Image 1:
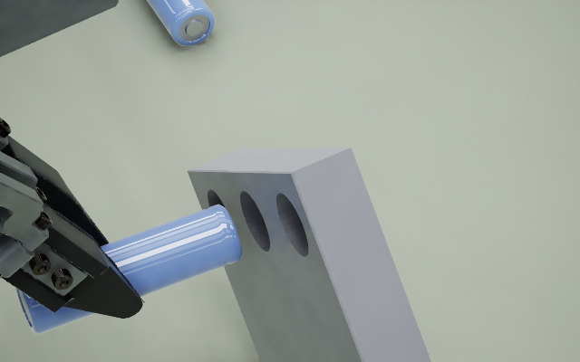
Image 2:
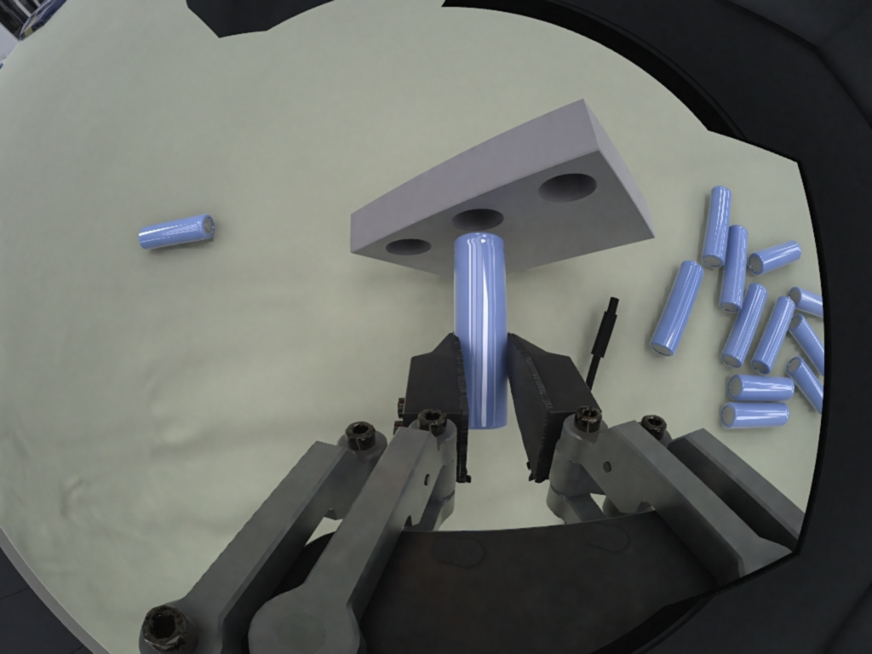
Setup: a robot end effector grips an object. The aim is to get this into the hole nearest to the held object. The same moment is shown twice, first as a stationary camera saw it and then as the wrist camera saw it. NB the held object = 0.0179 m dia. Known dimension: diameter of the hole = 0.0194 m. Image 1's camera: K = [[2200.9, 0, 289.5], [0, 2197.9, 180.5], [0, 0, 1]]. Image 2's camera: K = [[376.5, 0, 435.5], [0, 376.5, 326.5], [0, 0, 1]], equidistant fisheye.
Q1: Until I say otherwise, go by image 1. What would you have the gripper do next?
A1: Swing the object's back end 3° toward the bottom of the picture and 2° to the near side, pivoting on its leading end. Then slide it straight in.
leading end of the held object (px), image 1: (231, 231)
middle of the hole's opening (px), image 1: (255, 221)
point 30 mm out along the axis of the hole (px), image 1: (164, 259)
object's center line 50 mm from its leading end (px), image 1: (73, 289)
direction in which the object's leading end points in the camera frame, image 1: [0.91, -0.33, 0.24]
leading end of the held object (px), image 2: (478, 240)
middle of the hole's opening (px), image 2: (477, 220)
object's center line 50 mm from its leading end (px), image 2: (481, 382)
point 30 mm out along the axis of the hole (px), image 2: (485, 300)
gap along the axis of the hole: 7.9 mm
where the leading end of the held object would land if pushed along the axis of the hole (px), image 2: (476, 221)
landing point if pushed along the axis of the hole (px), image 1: (254, 221)
